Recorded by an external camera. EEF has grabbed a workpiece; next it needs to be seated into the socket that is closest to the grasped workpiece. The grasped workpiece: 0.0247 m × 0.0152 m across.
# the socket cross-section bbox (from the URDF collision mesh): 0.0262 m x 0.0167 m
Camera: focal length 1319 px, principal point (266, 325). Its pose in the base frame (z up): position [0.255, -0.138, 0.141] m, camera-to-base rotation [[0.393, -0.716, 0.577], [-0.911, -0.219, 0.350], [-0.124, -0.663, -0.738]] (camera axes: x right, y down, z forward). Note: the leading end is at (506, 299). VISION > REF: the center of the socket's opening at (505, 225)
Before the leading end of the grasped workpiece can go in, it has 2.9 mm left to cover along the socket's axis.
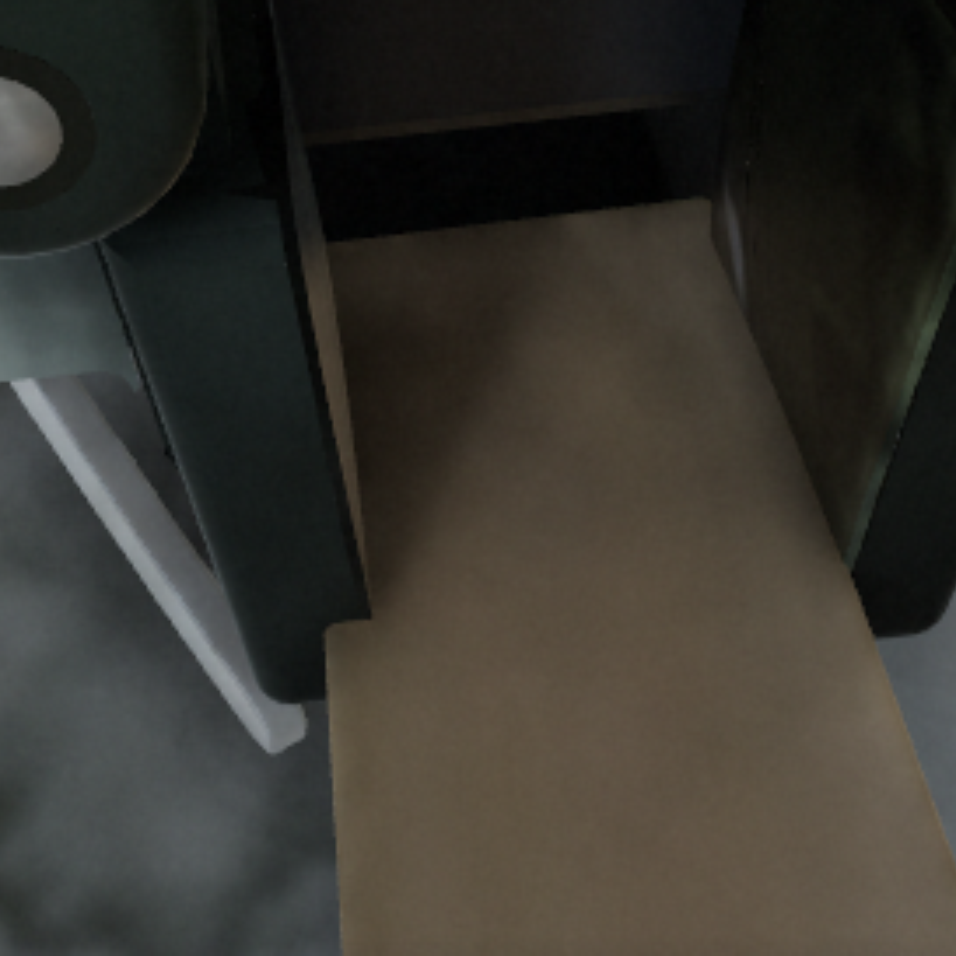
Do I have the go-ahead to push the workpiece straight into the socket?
Not yet. Move the workpiece 0.9 mm to the right and 3.6 mm nearer to the camera. Then slide it straight in.
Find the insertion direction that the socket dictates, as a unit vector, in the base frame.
[0.91, 0.41, 0.00]
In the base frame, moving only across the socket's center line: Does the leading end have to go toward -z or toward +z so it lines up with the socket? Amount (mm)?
3.7 mm +z
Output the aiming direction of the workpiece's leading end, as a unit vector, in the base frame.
[0.91, 0.42, 0.00]
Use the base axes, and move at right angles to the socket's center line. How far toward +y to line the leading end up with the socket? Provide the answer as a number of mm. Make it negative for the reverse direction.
-0.3
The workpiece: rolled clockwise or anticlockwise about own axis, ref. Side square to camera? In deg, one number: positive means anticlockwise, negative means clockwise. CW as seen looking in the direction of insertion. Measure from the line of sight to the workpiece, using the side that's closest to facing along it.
-7
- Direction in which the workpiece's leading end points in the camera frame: [-0.02, -0.74, 0.67]
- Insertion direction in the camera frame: [-0.02, -0.74, 0.67]
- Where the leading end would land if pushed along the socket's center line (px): (499, 267)
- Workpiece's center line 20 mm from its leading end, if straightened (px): (558, 570)
